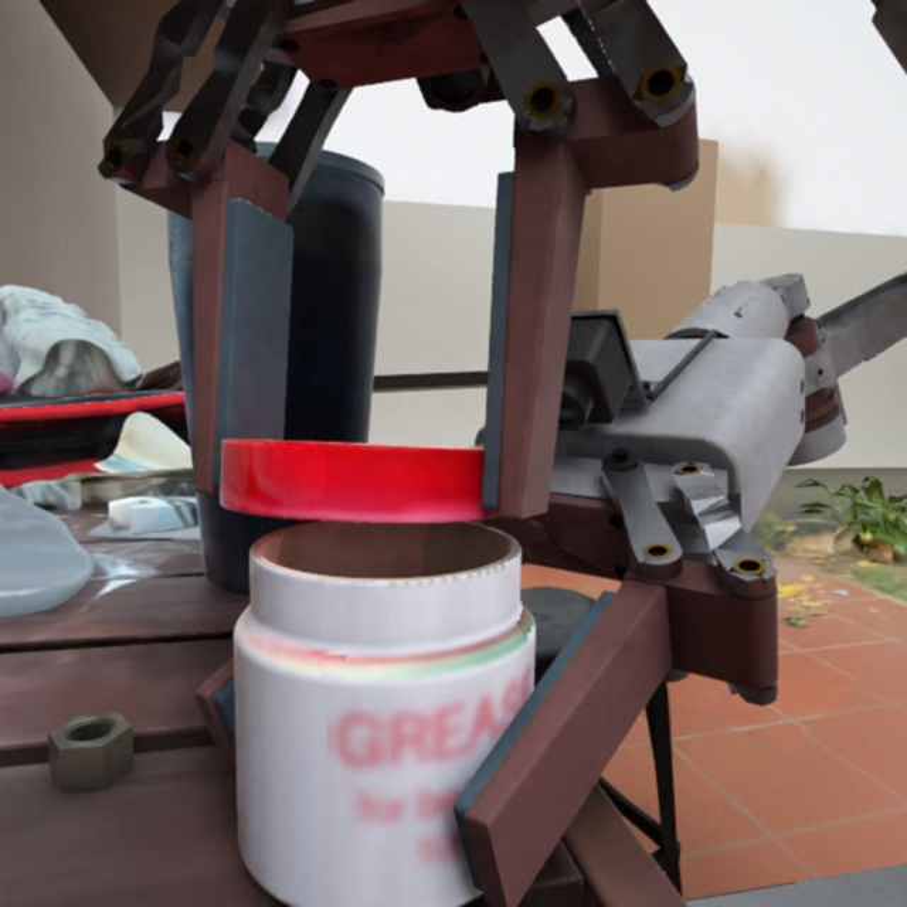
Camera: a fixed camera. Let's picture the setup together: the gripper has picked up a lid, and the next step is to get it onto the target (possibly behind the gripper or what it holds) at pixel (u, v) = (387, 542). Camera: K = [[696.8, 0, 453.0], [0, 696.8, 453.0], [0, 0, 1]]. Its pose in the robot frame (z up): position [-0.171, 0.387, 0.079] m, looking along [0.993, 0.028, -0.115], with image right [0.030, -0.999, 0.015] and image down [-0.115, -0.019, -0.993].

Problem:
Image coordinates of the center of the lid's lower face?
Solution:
(366, 506)
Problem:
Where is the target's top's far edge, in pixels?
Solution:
(386, 514)
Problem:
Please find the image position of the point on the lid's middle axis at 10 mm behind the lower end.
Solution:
(368, 456)
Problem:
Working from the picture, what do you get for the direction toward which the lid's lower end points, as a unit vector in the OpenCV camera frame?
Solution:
[-0.04, 1.00, 0.01]
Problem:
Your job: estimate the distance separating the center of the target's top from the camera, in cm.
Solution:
13.5 cm
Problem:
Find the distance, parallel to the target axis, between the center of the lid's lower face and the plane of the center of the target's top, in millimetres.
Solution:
5.5 mm
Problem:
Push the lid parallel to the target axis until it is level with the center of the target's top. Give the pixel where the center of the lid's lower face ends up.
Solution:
(366, 533)
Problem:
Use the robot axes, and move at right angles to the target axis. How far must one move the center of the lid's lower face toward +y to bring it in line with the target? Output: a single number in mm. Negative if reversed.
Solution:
-5.1
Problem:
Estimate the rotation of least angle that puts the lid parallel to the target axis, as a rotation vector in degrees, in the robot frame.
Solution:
[-1, -6, 0]
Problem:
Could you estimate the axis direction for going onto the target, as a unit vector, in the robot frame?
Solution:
[0.00, 0.00, -1.00]
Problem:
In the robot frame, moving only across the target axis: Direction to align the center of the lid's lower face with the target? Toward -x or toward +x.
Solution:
-x
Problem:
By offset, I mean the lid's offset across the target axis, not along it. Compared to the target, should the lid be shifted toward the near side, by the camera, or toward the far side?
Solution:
Toward the near side, 7.5 mm.
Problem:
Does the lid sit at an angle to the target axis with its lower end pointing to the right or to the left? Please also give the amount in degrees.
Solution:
left, 2°
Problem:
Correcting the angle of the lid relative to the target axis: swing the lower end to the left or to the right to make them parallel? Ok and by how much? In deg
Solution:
right, 2°
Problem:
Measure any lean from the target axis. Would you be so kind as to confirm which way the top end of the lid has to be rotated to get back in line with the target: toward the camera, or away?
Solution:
Toward
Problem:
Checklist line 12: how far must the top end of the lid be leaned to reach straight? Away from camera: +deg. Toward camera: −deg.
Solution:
-6°
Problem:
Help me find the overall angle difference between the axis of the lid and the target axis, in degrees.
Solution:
6°
